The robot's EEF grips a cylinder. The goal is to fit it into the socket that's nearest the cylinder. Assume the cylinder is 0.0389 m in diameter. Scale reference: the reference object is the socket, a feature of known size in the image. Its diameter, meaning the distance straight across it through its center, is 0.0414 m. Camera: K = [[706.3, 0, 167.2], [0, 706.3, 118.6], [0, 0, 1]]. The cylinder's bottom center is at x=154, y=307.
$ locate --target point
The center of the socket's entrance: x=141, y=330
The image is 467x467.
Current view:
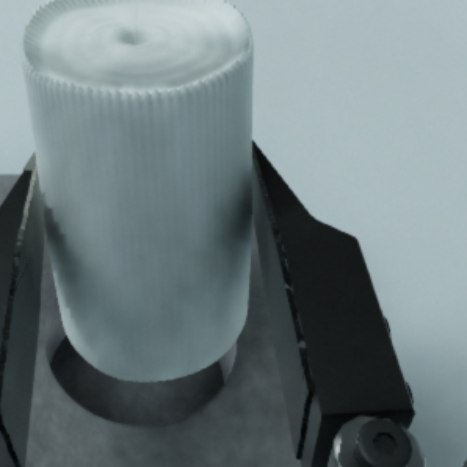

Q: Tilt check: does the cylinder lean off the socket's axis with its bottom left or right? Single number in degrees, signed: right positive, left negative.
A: 7

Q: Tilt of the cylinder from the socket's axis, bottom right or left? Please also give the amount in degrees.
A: right, 7 degrees

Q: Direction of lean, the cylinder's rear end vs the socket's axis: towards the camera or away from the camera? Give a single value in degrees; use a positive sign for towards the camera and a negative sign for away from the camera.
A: -5

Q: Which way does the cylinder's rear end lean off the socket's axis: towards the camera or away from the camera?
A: away

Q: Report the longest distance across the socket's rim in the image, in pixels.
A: 193 px

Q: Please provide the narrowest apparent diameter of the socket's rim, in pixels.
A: 170 px

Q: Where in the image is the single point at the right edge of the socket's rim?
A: x=239, y=341

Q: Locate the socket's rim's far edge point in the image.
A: x=150, y=254

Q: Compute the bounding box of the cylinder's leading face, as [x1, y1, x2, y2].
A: [64, 242, 245, 386]

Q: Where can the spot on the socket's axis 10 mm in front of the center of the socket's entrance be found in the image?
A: x=144, y=302

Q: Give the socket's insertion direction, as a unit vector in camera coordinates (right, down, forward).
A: [-0.08, 0.77, 0.63]

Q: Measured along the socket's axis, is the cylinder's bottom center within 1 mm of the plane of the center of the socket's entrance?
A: no

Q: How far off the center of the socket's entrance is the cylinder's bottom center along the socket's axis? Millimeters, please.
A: 8 mm

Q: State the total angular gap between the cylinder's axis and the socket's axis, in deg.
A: 9 degrees
